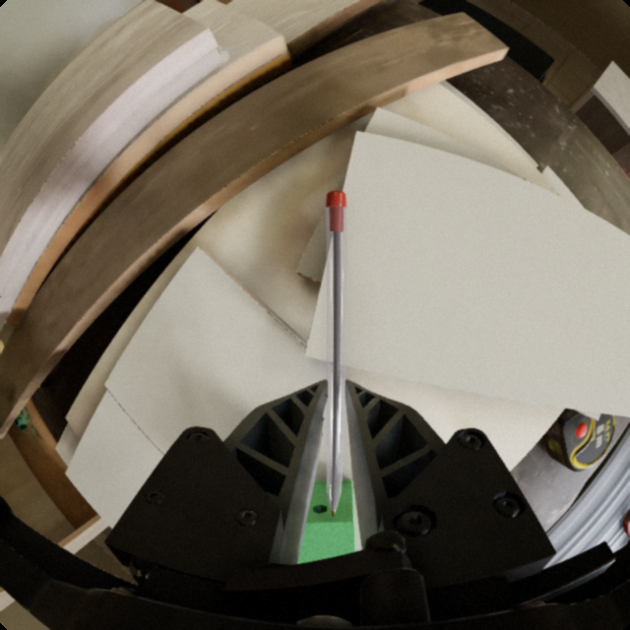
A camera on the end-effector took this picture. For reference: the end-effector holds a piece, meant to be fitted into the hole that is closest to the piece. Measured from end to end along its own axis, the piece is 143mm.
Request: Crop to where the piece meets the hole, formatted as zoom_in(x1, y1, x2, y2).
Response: zoom_in(290, 450, 390, 550)
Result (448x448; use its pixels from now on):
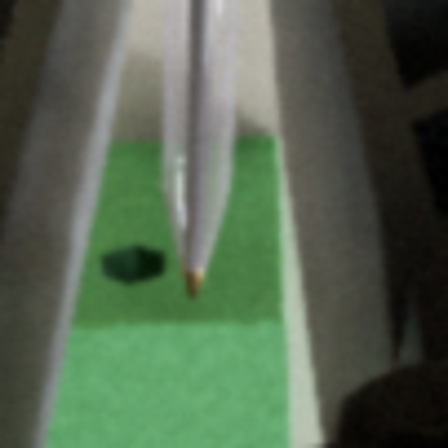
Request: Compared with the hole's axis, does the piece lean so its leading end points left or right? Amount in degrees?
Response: Left, 4°
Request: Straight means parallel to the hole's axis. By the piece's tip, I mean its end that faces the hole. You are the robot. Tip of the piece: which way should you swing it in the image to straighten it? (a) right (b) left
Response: a
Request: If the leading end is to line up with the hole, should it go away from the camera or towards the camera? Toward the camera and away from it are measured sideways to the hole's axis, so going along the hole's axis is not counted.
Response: Away
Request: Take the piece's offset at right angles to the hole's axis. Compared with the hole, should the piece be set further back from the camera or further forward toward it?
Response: Further back
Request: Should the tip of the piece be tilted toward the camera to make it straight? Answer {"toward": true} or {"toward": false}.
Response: {"toward": true}
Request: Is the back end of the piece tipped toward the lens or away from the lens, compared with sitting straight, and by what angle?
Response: Toward the lens, 12°
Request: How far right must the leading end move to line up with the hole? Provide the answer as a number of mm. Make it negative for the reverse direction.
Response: -6
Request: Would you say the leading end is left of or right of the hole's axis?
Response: Right
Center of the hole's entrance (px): (132, 264)
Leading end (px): (192, 298)
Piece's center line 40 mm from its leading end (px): (201, 27)
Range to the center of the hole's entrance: 16.7 cm
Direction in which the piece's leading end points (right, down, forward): [0.01, 0.98, 0.19]
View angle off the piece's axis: 41°
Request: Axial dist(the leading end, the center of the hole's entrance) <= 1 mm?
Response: Yes
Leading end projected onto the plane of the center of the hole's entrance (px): (193, 302)
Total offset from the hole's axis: 11 mm
